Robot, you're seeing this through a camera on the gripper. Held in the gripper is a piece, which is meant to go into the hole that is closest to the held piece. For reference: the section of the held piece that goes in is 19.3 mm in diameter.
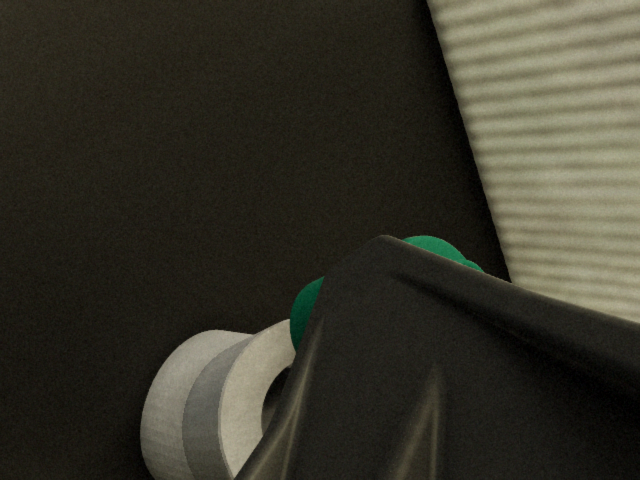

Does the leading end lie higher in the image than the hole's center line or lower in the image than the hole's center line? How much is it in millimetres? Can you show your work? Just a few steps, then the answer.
Leading end at (331, 330), hole at (321, 419)
Gap along the axis ≈ 10.5 mm
Pushed straight in, it lands at (307, 340)
Its miss has a component of 80.6 px up in the image
Scale that way ≈ 5.89 px/mm
Offset = 80.6 / 5.89 = 13.7 mm
=> Higher, 13.7 mm
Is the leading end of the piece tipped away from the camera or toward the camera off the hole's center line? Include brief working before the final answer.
If it were straight, the piece would be seen about 26° from end-on
It's seen about 39° from end-on
Its tail end leans 39 - 26 = 13° away from the camera, so its leading end points toward the camera
=> Toward
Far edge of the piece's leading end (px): (370, 322)
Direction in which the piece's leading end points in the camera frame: [-0.59, 0.28, 0.76]
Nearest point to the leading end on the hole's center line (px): (348, 416)
